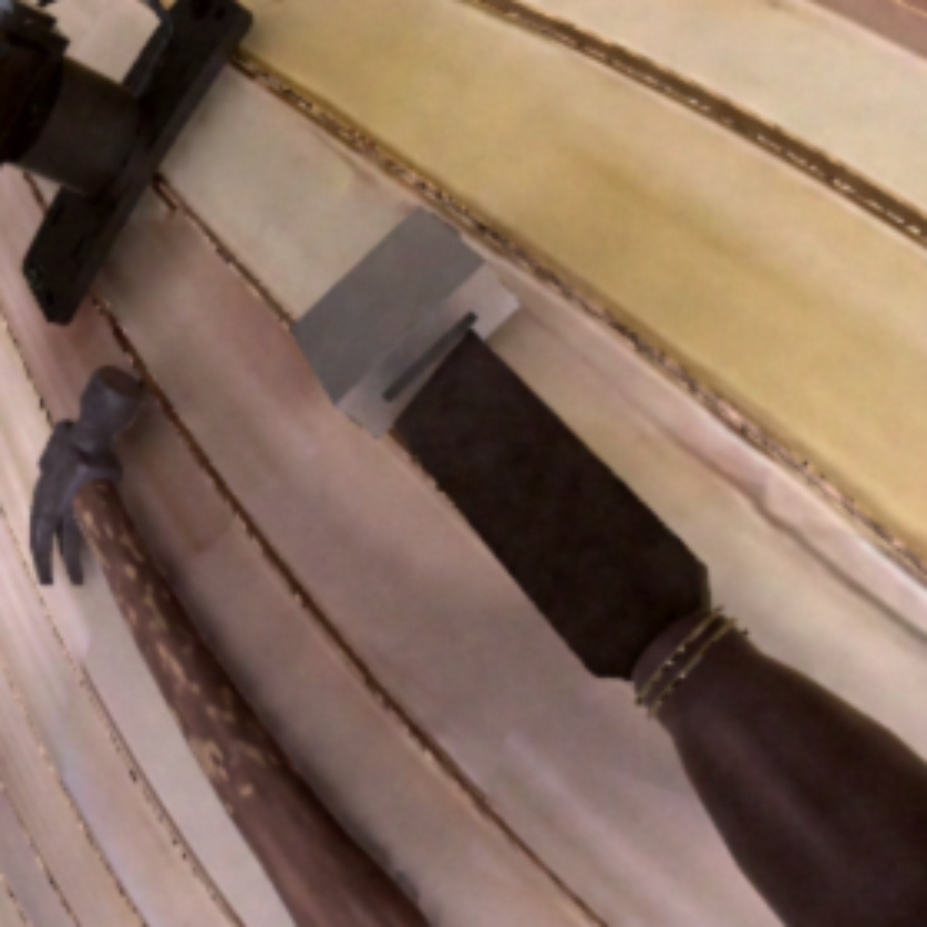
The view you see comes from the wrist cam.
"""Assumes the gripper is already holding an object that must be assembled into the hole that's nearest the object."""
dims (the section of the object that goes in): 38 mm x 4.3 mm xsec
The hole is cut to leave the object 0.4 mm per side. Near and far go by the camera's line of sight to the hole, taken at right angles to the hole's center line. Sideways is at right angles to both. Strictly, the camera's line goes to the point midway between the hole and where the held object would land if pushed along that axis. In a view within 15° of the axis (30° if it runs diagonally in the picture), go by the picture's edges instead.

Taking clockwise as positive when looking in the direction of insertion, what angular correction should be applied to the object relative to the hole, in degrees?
9°

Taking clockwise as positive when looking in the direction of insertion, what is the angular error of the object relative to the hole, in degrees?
-9°

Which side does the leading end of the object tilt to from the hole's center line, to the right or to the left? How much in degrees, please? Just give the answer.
Left, 1°
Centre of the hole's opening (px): (429, 357)
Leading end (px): (431, 376)
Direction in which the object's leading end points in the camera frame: [-0.49, -0.47, 0.73]
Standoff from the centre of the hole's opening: 4 mm
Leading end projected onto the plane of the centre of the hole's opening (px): (425, 369)
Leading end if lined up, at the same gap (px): (435, 363)
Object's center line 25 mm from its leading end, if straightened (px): (469, 422)
